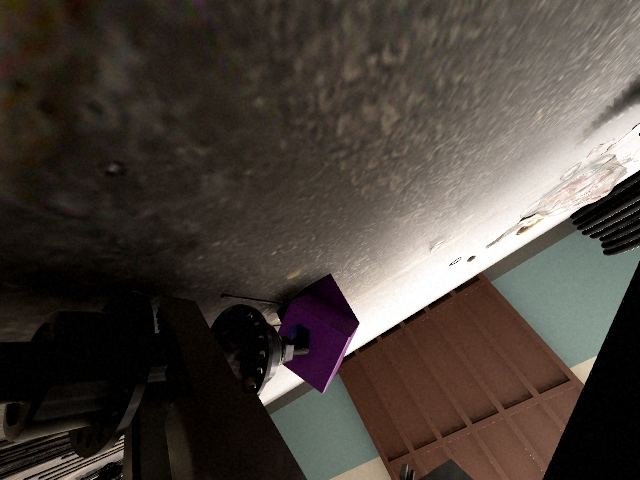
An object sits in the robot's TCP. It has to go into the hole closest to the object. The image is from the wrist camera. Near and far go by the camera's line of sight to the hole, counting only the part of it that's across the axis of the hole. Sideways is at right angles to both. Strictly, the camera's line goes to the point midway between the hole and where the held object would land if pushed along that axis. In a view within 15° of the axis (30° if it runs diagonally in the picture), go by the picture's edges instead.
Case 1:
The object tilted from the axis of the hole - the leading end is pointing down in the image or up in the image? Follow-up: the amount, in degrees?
down, 20°
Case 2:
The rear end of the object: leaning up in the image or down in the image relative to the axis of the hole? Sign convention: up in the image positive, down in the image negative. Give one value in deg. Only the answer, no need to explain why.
20
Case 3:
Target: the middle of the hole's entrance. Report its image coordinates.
(300, 335)
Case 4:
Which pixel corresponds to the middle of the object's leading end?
(305, 348)
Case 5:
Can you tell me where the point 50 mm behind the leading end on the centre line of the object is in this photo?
(241, 353)
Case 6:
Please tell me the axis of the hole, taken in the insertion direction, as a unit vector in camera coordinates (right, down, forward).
[0.35, 0.03, 0.93]
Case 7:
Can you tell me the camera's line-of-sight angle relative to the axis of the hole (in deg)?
32°
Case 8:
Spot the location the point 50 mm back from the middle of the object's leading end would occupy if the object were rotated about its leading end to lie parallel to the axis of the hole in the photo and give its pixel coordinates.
(256, 393)
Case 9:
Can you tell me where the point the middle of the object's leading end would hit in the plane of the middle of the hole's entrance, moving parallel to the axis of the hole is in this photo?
(309, 344)
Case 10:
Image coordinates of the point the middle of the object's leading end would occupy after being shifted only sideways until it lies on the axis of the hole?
(295, 339)
